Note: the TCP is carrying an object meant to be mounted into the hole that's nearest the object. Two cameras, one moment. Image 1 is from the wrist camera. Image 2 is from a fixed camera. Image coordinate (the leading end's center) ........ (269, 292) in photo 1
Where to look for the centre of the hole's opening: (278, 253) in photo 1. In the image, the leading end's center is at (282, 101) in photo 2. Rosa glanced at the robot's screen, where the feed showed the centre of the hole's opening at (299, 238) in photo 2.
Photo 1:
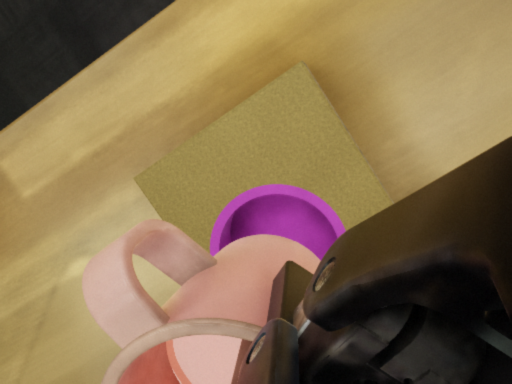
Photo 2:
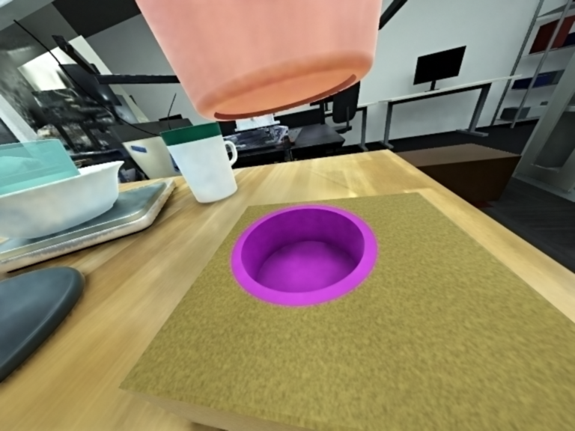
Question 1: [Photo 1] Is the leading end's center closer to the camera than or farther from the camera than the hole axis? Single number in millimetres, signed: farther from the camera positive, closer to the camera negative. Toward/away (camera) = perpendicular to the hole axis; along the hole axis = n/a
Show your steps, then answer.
Photo 1: leading end at (269, 292), hole at (278, 253)
Photo 2: leading end at (282, 101), hole at (299, 238)
Let g be the gap along the axis, d the offset away from photo 1's camera, and s the offset to the right in photo 1
s ≈ 1.0 mm
In photo 1 it looks 14.7 mm out along the axis: 0.36 g + 0.93 d - 0.01 s = 14.7
In photo 2 it looks 39.8 mm out along the axis: 0.78 g + 0.55 d - 0.31 s = 39.8
Solving: g = 55.4 mm, d = -5.6 mm
Answer: -5.6
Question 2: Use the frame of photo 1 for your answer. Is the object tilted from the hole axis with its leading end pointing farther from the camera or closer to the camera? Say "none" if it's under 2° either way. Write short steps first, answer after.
If it were straight, the object would be seen about 26° from end-on
It's seen about 32° from end-on
Its back end leans 32 - 26 = 6° farther from the camera, so its leading end points closer to the camera
Answer: closer
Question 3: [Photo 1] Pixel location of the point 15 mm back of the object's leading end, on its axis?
(262, 316)
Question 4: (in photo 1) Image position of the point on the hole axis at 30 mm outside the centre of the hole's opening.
(270, 277)
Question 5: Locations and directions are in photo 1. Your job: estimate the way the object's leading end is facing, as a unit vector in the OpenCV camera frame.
[0.18, -0.31, 0.93]
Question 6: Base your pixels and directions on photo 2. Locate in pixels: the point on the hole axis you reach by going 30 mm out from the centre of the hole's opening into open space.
(289, 180)
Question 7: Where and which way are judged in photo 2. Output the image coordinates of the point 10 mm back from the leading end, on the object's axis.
(274, 58)
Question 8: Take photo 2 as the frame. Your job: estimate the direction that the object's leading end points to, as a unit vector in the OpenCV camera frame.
[0.22, 0.88, 0.43]
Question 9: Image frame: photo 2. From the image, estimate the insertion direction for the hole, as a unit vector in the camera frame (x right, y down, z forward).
[0.17, 0.84, 0.51]
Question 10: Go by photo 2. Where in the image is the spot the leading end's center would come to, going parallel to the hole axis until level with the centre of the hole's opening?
(305, 245)
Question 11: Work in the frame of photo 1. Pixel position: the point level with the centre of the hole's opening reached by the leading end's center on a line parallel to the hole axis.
(283, 243)
